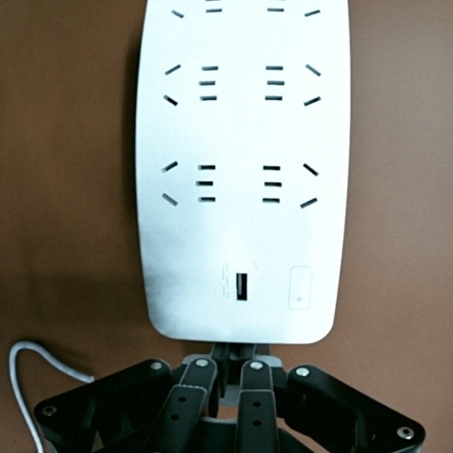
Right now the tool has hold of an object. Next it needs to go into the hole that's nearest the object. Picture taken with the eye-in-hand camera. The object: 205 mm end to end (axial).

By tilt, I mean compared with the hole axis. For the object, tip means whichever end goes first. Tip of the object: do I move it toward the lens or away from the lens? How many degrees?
Toward the lens, 4°
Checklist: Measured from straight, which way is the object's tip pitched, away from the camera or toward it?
The tip is pitched 4° away from the camera.
